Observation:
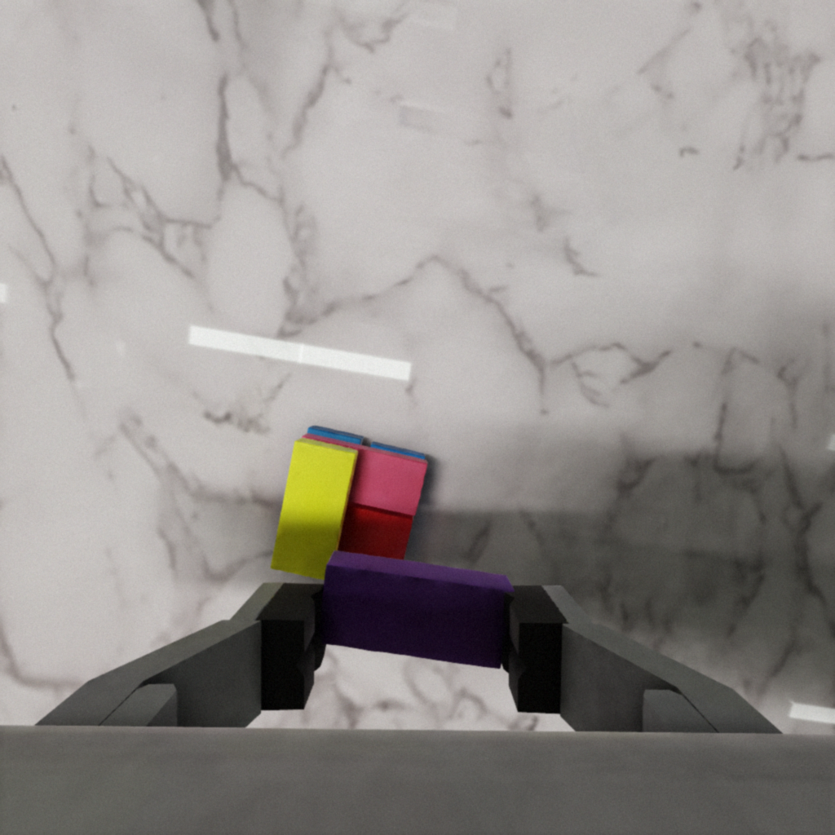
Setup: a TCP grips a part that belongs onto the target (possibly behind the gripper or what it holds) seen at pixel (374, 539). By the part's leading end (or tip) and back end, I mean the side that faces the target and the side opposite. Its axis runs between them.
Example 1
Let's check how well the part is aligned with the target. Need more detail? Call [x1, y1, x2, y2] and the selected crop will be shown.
[280, 480, 540, 740]
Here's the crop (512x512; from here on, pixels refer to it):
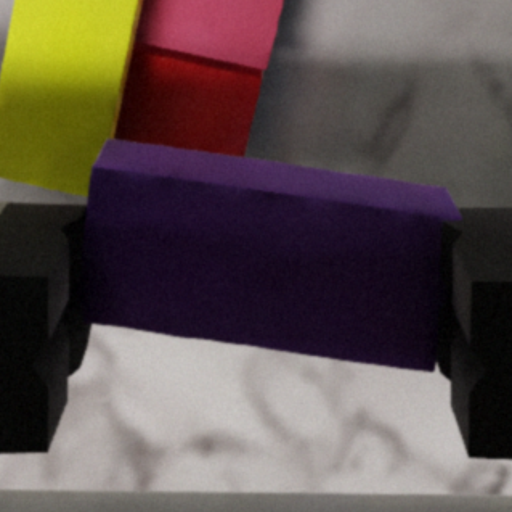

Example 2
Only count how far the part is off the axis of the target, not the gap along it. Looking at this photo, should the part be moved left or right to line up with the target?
It should be moved left.

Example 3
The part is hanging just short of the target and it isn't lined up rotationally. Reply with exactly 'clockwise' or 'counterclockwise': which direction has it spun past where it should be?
counterclockwise

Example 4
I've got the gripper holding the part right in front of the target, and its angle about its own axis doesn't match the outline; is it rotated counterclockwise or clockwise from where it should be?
It's rotated 4° counterclockwise from where it should be.

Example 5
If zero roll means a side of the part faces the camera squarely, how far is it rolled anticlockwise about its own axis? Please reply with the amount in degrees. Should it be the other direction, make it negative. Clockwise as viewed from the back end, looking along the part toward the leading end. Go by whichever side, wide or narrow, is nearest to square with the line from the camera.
-8

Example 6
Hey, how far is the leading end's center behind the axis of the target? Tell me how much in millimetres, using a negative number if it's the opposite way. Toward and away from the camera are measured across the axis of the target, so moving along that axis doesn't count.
-1.9

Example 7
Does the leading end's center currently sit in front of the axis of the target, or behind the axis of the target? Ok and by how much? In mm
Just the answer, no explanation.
in front, 1.9 mm

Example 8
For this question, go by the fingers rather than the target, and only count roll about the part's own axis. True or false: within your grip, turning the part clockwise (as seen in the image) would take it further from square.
True

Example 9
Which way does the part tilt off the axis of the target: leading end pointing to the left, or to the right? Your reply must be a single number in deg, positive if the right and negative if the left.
1

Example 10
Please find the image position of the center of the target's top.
(186, 117)

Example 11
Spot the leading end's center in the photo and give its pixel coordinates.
(266, 234)

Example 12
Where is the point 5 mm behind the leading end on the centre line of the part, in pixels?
(265, 260)

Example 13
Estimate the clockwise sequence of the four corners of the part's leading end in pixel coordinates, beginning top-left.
(105, 136), (448, 185), (422, 328), (86, 281)

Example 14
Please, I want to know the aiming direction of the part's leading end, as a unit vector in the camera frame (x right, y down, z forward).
[0.00, -0.10, 0.99]

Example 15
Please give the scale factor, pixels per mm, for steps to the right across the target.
5.8

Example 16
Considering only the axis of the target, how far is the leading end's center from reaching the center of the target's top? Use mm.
32.5 mm

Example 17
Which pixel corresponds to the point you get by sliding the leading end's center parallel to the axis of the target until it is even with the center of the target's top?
(265, 115)

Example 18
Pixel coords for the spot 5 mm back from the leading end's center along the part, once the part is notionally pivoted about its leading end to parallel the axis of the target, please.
(266, 260)

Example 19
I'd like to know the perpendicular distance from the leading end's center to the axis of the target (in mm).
13.7 mm
